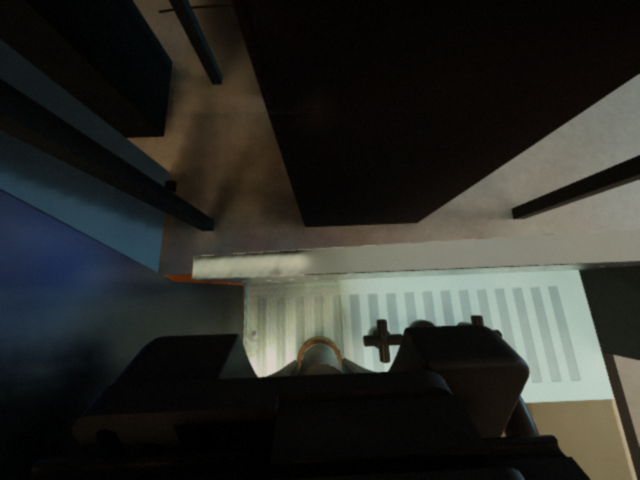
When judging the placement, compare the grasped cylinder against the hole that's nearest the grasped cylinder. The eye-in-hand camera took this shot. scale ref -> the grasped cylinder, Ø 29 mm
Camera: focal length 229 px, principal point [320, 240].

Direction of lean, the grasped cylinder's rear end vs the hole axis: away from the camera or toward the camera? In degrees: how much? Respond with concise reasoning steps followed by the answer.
If it were straight, the grasped cylinder would be seen about 16° from end-on
It's seen about 10° from end-on
Its rear end leans 16 - 10 = 6° toward the camera, so its leading end points away from the camera
Final answer: toward, 6 degrees

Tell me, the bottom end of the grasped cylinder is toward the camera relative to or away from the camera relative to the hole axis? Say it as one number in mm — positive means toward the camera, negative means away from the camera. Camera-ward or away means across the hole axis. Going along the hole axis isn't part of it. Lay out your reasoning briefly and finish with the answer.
Leading end at [319, 362], hole at [319, 363]
Gap along the axis ≈ 5.2 mm
Pushed straight in, it lands at [319, 360]
Its miss has a component of 3.1 px toward the camera
Scale that way ≈ 1.25 px/mm
Offset = 3.1 / 1.25 = 2.5 mm
Final answer: 2.5

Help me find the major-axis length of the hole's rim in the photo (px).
41 px

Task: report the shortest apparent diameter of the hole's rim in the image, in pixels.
37 px

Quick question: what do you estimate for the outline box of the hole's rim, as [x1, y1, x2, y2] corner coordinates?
[300, 343, 338, 384]

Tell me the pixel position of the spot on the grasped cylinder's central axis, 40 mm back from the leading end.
[320, 373]

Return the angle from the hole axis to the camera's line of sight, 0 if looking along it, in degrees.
16 degrees
